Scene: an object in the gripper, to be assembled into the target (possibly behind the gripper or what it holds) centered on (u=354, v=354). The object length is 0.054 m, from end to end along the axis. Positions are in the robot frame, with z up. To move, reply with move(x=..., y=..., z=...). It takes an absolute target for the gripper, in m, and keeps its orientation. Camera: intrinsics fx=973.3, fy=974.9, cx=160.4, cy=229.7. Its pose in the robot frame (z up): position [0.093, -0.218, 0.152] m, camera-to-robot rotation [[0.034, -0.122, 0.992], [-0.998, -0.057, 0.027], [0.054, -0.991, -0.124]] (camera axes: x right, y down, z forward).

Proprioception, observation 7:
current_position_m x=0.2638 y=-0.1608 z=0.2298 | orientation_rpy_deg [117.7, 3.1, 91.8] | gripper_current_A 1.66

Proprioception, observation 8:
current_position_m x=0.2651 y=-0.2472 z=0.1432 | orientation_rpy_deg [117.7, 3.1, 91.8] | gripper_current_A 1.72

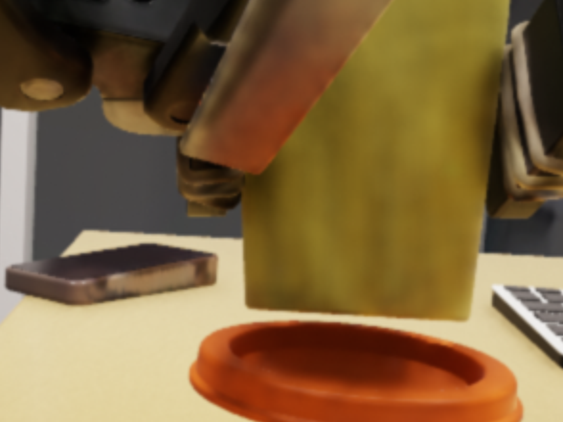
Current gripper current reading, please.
1.72 A
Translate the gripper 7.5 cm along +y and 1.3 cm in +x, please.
move(x=0.2781, y=-0.1722, z=0.1432)
